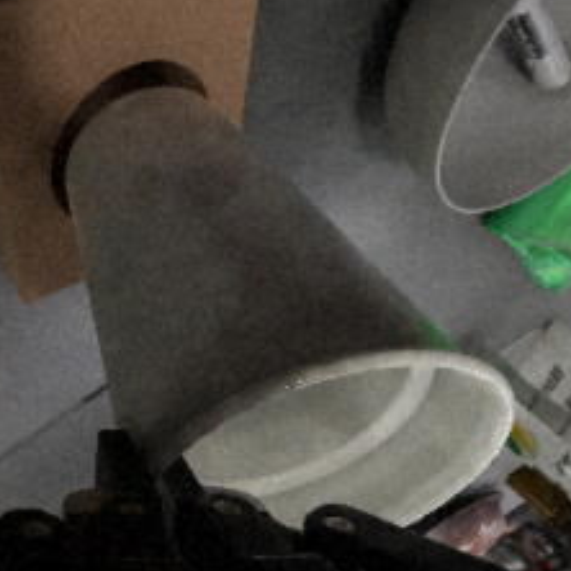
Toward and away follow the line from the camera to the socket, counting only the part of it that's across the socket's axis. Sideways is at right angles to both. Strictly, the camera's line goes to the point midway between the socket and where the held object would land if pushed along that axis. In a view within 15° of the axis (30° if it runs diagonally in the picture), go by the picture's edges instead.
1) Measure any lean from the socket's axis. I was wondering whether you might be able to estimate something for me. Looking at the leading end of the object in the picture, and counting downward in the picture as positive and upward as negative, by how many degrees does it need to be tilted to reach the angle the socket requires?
+11°
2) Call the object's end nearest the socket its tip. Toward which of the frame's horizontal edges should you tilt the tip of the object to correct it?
Toward the bottom edge
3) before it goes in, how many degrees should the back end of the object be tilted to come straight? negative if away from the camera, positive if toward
-12°
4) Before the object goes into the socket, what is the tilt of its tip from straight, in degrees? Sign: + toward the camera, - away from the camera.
-12°
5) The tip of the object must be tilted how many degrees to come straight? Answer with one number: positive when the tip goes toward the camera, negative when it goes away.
+12°
